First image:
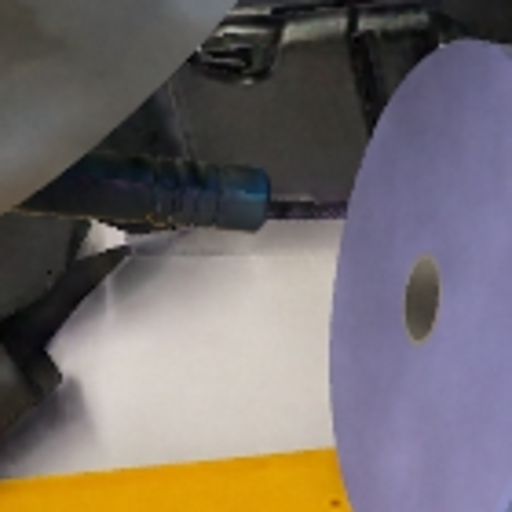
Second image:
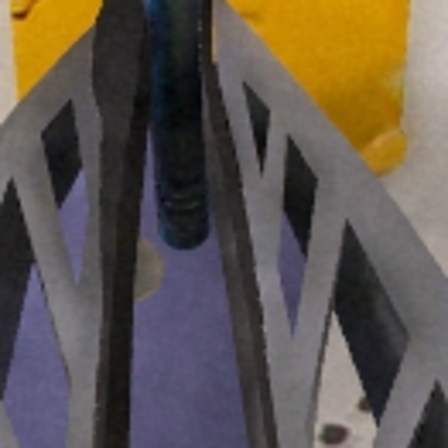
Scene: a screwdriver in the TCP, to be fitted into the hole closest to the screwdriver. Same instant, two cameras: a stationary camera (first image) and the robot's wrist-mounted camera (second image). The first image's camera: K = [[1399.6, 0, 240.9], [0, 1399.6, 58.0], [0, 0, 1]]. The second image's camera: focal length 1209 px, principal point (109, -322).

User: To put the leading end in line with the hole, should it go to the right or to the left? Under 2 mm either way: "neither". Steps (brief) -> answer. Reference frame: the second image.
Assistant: Leading end at (183, 228), hole at (129, 269)
Gap along the axis ≈ 15.4 mm
Pushed straight in, it lands at (185, 298)
Its miss has a component of 55.0 px to the right
Scale that way ≈ 8.1 px/mm
Offset = 55.0 / 8.1 = 6.8 mm
So: left
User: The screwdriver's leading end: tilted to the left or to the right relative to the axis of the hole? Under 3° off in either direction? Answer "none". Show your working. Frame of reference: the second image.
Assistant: Leading end at (183, 228)
30 mm back along its center line: (174, 50)
If it were straight, that would be at (179, 61)
The difference has a component of 4.0 px to the left
At about 9.9 px/mm, that's 4.0 / 9.9 = 0.4 mm
Its back end leans asin(0.4 / 30) = 1° that way, so its leading end points to the right
So: none
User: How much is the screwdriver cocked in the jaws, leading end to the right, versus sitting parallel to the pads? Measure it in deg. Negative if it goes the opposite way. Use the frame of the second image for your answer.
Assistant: 0
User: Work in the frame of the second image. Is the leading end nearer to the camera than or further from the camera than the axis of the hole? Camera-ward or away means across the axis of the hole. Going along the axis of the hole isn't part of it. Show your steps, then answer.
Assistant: The second image: leading end at (183, 228), hole at (129, 269)
The first image: leading end at (262, 200), hole at (421, 299)
Let g be the gap along the axis, d the offset away from the second image's camera, and s the offset to the right in the second image
s ≈ 6.8 mm
In the second image it looks 3.7 mm out along the axis: 0.49 g + 0.87 d - 0.04 s = 3.7
In the first image it looks 15.4 mm out along the axis: 0.92 g + 0.22 d + 0.33 s = 15.4
Solving: g = 15.3 mm, d = -4.0 mm
So: nearer
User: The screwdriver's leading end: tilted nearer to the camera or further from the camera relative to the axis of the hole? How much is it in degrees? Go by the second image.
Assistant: 3° nearer
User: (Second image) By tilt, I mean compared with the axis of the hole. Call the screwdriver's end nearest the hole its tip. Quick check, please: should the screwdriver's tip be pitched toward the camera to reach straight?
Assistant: No
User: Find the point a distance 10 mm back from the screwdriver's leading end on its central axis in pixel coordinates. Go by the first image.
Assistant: (157, 190)
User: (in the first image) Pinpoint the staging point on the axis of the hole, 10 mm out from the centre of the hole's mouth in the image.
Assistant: (320, 286)
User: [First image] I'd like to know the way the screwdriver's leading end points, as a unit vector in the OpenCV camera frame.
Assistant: [0.96, 0.12, 0.25]
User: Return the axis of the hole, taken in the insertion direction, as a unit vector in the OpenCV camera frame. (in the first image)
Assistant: [0.95, 0.16, 0.26]
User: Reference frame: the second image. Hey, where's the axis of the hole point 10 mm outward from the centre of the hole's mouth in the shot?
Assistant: (125, 224)
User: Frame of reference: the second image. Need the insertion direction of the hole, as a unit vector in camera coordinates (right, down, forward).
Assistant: [0.05, 0.82, 0.57]
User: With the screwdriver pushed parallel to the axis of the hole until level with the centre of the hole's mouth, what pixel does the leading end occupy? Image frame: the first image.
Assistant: (415, 222)
